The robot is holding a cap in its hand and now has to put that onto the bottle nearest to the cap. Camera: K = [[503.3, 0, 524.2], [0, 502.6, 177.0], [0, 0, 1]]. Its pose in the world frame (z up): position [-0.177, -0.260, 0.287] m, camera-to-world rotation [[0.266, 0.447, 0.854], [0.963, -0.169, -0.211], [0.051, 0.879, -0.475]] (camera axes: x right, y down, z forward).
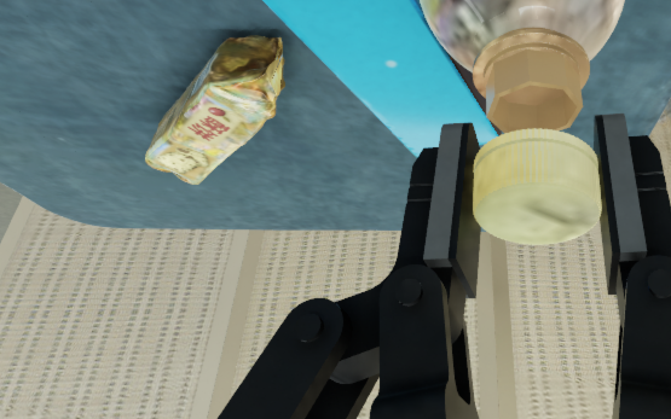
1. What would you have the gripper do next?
Swing the cap's tail end 3° to the right and 6° away from the viewer, pivoting on its leading end. Then guide it straight on.
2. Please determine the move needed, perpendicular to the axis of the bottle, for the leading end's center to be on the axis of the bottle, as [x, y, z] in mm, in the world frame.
[-0.4, 0.7, 0.0]
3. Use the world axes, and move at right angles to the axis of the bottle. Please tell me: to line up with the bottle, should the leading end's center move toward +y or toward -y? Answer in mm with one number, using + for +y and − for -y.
1
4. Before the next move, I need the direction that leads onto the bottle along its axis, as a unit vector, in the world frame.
[0.00, 0.00, -1.00]
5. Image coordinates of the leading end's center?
[536, 167]
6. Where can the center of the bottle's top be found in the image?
[534, 112]
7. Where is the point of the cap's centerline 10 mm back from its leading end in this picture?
[536, 202]
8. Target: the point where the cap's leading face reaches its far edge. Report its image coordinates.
[538, 200]
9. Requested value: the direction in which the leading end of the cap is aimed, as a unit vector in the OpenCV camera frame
[0.01, -0.83, 0.56]
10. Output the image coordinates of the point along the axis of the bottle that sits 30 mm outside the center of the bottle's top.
[542, 217]
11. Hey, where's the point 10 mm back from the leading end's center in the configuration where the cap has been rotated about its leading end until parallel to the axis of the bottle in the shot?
[538, 204]
